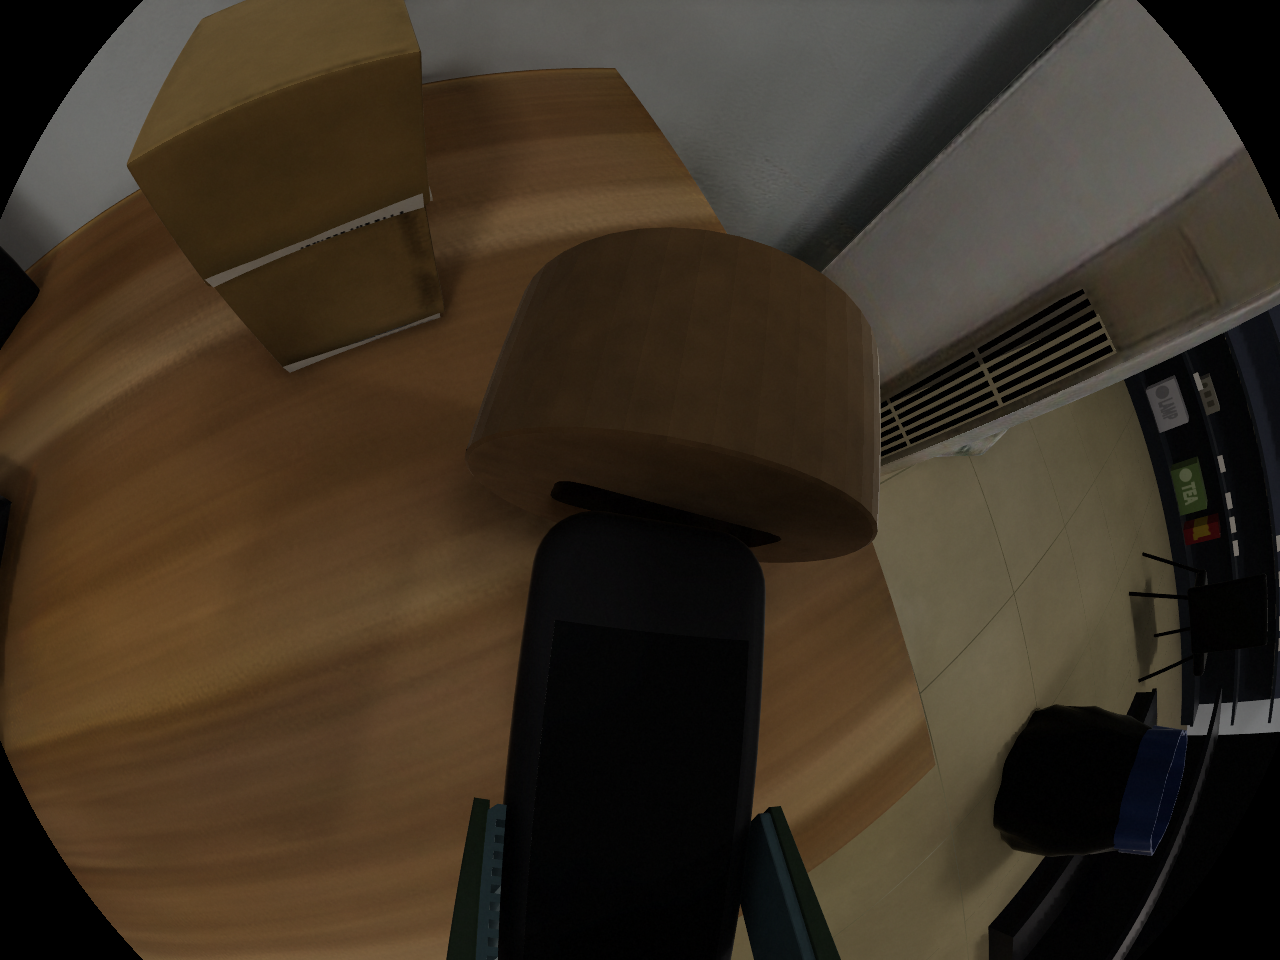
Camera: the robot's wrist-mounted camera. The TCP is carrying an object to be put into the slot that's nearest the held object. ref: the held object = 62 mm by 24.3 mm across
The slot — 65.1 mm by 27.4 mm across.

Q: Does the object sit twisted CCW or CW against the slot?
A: It sits twisted 3° CCW.

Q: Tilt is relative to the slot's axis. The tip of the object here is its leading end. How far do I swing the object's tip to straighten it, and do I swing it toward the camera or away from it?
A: 7°, toward the camera

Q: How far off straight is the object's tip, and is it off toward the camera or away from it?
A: 7°, away from the camera

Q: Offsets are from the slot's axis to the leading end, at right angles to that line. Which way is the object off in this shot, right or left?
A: It's off to the left.

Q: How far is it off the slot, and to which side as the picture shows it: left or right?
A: 3.0 mm to the left

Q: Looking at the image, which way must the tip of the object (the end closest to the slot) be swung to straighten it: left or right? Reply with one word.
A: right

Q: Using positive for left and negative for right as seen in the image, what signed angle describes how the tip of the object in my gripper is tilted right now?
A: 6°

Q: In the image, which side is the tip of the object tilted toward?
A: Left
